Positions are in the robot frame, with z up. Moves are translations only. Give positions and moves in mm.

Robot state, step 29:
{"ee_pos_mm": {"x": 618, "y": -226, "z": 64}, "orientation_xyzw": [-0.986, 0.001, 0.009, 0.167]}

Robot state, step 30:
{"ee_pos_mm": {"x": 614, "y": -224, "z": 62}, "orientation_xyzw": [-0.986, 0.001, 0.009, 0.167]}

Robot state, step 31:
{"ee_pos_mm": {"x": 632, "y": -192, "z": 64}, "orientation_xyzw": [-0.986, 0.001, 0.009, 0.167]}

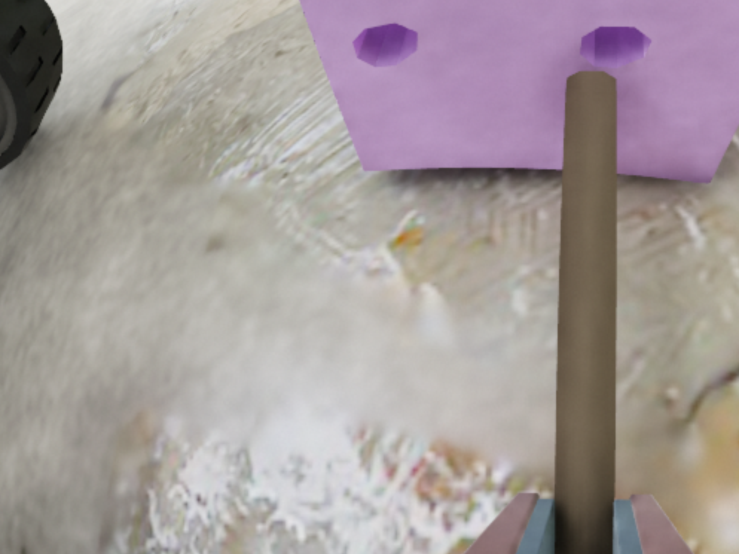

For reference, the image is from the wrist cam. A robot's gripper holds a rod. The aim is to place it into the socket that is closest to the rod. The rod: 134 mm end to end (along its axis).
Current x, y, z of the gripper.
{"x": 632, "y": -192, "z": 64}
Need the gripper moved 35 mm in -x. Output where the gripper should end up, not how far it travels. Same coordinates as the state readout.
{"x": 597, "y": -192, "z": 64}
